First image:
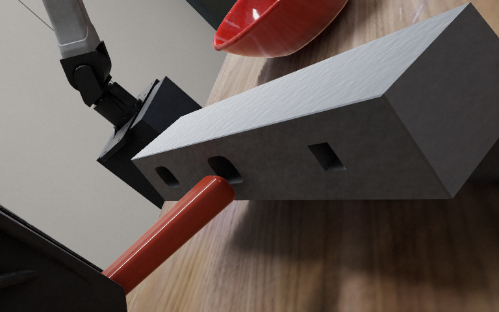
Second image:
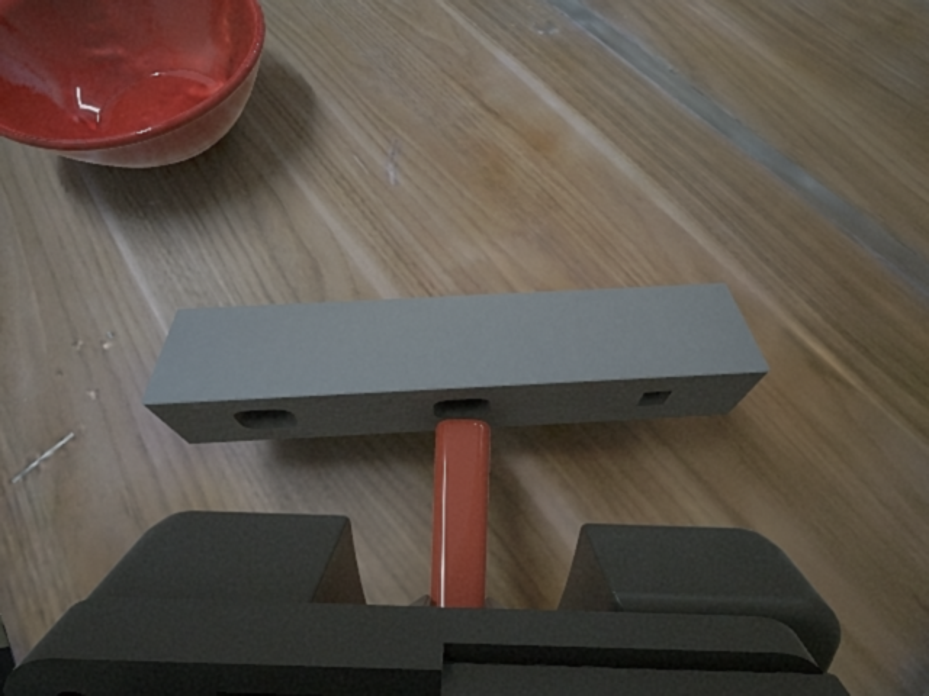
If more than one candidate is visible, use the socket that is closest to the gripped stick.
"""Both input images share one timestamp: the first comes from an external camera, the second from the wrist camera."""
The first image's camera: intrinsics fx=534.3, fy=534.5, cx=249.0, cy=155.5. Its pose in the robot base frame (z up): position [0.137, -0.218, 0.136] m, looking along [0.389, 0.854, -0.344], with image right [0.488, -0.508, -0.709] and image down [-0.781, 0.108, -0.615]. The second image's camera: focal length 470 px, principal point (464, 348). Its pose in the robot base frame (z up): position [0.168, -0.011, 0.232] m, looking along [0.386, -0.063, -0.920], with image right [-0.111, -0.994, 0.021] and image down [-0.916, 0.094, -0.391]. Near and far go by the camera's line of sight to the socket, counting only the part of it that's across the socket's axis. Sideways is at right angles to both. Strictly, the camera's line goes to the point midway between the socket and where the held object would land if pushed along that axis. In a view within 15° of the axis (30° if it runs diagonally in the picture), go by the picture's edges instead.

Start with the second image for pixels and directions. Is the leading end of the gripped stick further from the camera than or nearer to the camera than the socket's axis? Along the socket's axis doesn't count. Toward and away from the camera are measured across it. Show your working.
The second image: leading end at (463, 423), socket at (462, 408)
The first image: leading end at (224, 183), socket at (224, 170)
Let g be the gap along the axis, d the offset away from the second image's camera, and s the offset to the right in the second image
s ≈ 0.1 mm
In the second image it looks 5.3 mm out along the axis: 0.88 g + 0.47 d = 5.3
In the first image it looks 4.0 mm across the axis (down is positive): 0.97 d + 0.24 s = 4.0
Solving: g = 3.8 mm, d = 4.1 mm
Final answer: further
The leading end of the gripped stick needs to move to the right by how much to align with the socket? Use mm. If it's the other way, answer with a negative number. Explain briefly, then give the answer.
Leading end at (463, 423), socket at (462, 408)
Gap along the axis ≈ 3.8 mm
Pushed straight in, it lands at (463, 414)
Its miss has a component of 0.4 px to the right
Scale that way ≈ 2.65 px/mm
Offset = 0.4 / 2.65 = 0.2 mm
Final answer: -0.2
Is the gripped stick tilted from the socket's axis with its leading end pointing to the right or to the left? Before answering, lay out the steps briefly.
Leading end at (463, 423)
50 mm back along its center line: (459, 567)
If it were straight, that would be at (472, 567)
The difference has a component of 13.3 px to the left
At about 3.18 px/mm, that's 13.3 / 3.18 = 4.2 mm
Its back end leans asin(4.2 / 50) = 5° that way, so its leading end points to the right
Final answer: right
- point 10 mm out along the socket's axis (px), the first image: (208, 185)
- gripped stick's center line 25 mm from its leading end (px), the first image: (180, 223)
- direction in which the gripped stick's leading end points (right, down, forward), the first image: [0.69, -0.64, 0.33]
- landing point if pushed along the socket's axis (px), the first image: (230, 177)
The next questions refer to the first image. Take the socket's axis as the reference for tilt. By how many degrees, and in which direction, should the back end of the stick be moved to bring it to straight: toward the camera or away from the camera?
5°, toward the camera
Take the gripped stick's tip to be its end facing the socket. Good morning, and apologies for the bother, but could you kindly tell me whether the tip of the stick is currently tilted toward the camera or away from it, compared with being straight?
Toward
